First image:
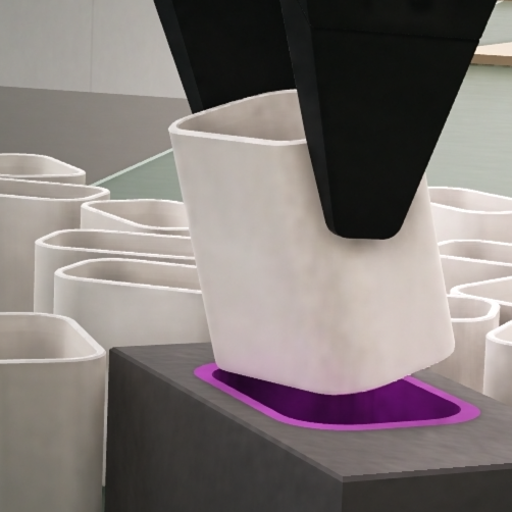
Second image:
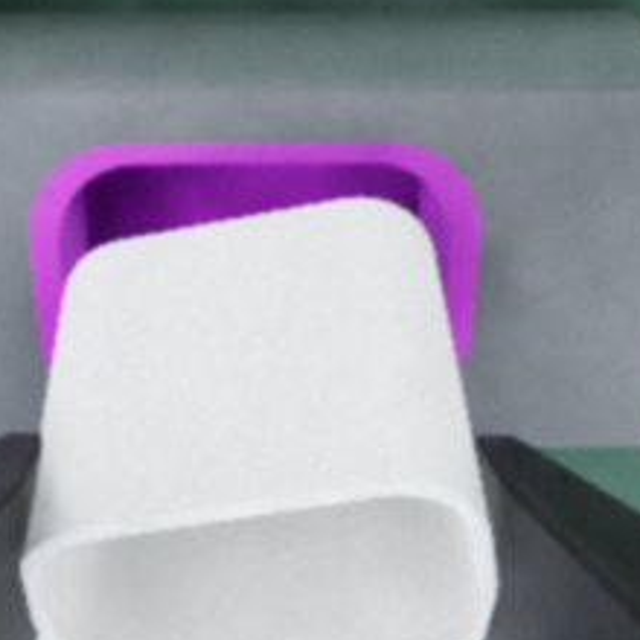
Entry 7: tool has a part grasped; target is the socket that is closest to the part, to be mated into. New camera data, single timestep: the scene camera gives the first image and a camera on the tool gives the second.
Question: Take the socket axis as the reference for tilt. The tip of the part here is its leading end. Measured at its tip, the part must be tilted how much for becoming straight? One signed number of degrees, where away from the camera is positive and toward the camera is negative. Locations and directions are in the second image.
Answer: +13.9°

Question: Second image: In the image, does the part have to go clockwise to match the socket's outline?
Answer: Yes.

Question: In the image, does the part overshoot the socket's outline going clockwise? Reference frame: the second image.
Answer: No.

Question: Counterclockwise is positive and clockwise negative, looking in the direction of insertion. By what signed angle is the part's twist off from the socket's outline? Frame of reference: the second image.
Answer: +12.2°

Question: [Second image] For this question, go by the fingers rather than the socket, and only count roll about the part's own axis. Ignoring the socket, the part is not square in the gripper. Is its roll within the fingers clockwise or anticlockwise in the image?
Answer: Anticlockwise

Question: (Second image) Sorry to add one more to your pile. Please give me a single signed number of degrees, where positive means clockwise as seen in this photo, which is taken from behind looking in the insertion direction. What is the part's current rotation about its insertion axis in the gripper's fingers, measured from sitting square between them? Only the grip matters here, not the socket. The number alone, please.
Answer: -13.2
